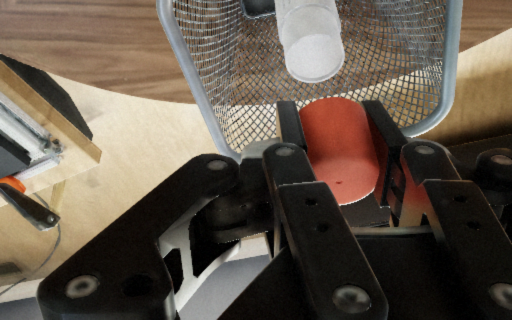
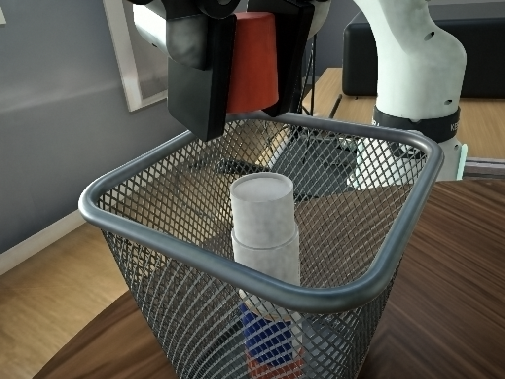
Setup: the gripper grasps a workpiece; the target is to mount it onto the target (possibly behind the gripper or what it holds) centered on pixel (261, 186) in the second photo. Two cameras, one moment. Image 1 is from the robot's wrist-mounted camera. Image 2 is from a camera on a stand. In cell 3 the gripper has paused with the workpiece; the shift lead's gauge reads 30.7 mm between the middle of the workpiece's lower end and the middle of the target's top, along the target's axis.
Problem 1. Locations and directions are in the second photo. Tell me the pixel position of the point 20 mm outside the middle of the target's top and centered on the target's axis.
(257, 134)
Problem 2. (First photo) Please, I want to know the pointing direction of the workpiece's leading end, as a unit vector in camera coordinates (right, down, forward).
[-0.02, -0.74, 0.67]
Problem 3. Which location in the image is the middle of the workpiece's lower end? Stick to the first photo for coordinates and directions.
(329, 125)
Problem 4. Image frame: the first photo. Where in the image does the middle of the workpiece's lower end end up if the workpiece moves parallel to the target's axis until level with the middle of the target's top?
(318, 71)
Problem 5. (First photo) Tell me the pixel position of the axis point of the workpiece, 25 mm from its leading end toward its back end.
(338, 179)
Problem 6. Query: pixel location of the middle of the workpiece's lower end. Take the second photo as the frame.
(238, 101)
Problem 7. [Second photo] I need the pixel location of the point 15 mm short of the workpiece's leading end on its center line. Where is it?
(234, 54)
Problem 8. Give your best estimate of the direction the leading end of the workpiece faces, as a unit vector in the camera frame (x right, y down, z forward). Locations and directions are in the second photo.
[0.07, 0.88, 0.47]
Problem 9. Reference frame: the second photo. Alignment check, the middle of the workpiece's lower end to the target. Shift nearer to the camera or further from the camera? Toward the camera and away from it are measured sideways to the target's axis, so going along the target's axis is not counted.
Nearer
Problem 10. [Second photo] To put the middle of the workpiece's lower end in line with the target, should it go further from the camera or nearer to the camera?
Nearer
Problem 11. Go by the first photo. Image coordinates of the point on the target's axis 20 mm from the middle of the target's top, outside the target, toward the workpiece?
(321, 93)
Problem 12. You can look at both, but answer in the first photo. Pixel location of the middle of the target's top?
(314, 59)
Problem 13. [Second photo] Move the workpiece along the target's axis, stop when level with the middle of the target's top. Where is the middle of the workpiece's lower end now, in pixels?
(246, 183)
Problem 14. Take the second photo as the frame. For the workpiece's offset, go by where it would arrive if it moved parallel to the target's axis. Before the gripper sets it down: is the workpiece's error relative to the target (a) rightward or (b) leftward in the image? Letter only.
b
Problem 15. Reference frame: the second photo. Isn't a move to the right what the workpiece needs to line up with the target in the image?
Yes
